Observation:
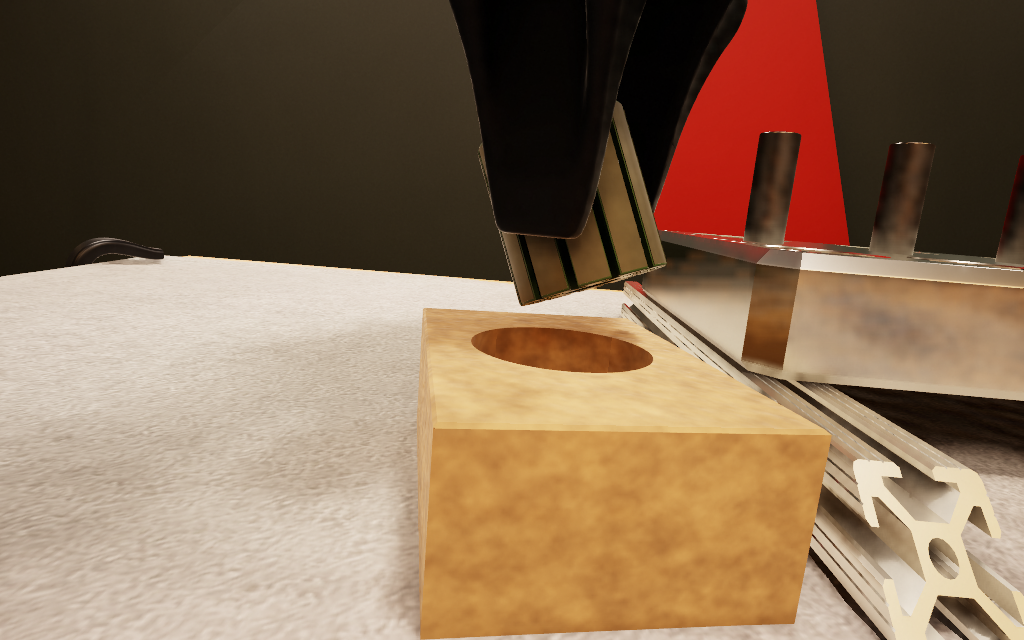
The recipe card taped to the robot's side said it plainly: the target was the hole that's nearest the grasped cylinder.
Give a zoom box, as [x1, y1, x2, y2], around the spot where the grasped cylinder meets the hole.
[370, 120, 720, 470]
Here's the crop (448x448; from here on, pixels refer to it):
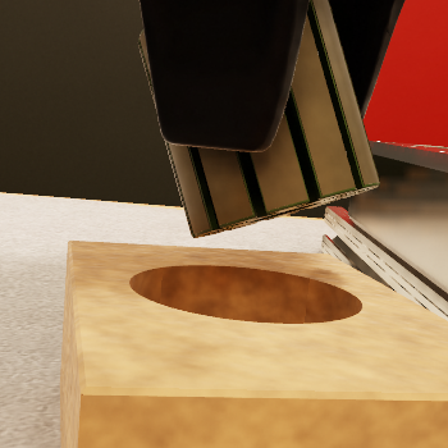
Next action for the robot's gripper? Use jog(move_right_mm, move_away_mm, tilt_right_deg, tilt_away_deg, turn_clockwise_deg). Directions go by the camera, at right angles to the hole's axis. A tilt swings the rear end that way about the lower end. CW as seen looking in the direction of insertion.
jog(-6.3, -14.6, 22, -9, 0)
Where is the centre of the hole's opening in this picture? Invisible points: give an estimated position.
(244, 290)
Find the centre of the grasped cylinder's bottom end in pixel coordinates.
(284, 212)
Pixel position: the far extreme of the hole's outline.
(249, 268)
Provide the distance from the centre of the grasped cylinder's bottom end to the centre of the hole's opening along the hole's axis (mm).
14.0
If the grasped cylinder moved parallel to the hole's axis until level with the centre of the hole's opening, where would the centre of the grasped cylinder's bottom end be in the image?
(277, 278)
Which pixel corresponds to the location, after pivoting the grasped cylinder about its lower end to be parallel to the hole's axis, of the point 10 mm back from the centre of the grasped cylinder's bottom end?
(290, 164)
